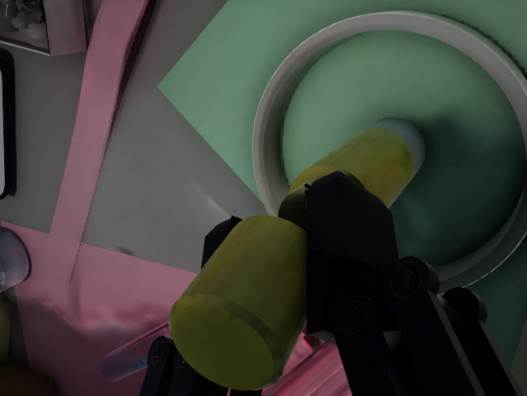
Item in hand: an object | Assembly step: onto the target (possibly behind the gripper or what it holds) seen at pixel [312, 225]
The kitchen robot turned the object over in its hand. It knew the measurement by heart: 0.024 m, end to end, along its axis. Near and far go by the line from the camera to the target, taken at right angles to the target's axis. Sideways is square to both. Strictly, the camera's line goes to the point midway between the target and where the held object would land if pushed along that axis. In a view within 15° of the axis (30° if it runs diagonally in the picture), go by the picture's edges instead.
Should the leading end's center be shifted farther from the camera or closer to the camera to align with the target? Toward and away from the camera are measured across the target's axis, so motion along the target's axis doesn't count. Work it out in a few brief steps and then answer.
Leading end at (275, 260), target at (312, 225)
Gap along the axis ≈ 13.3 mm
Pushed straight on, it lands at (302, 234)
Its miss has a component of 13.2 px farther from the camera
Scale that way ≈ 3.96 px/mm
Offset = 13.2 / 3.96 = 3.3 mm
=> closer
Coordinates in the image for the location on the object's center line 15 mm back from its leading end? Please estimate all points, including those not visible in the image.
(244, 311)
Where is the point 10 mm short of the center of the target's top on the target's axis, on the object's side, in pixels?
(292, 243)
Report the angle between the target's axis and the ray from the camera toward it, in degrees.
32
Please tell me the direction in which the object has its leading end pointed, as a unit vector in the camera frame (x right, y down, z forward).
[0.39, -0.51, 0.77]
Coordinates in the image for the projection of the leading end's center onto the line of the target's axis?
(285, 250)
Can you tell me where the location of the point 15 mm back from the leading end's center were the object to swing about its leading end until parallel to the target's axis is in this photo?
(237, 296)
